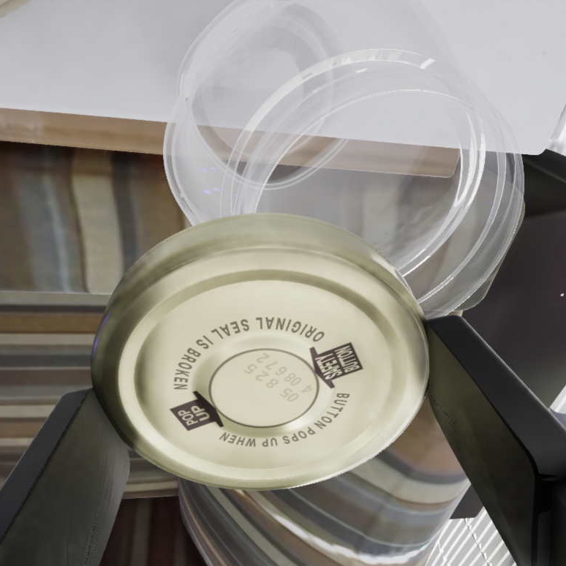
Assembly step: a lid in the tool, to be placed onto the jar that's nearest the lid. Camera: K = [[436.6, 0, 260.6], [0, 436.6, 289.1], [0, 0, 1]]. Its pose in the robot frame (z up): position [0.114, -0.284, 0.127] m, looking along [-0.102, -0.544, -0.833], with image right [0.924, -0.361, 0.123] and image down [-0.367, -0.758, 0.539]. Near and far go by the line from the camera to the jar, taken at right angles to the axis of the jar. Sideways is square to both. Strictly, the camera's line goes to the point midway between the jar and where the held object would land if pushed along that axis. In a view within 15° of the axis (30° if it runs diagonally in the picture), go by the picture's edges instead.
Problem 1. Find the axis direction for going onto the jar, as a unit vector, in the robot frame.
[0.00, 0.00, -1.00]
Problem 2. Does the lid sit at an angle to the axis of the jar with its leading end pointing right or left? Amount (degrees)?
4° right
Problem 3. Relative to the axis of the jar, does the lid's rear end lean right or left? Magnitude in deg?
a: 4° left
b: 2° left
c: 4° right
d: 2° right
a
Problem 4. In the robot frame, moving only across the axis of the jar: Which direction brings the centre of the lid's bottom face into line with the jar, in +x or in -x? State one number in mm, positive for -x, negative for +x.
-32
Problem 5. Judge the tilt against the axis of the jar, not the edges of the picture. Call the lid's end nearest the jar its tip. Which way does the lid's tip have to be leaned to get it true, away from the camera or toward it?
Toward
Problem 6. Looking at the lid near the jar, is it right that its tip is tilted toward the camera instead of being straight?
No
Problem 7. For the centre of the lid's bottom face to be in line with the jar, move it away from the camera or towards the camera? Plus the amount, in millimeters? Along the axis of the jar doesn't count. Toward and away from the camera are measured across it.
14 mm towards
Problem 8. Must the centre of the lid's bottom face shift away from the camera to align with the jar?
No
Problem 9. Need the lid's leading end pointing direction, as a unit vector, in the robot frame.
[0.08, -0.04, -1.00]
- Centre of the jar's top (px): [383, 235]
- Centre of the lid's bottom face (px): [262, 358]
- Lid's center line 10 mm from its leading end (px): [264, 392]
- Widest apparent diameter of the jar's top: 311 px
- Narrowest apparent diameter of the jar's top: 247 px
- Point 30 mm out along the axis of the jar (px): [460, 329]
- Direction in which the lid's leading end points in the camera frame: [-0.03, -0.54, 0.84]
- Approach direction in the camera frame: [-0.12, -0.54, 0.83]
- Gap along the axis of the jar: 4 mm
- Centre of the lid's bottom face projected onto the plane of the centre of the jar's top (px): [259, 344]
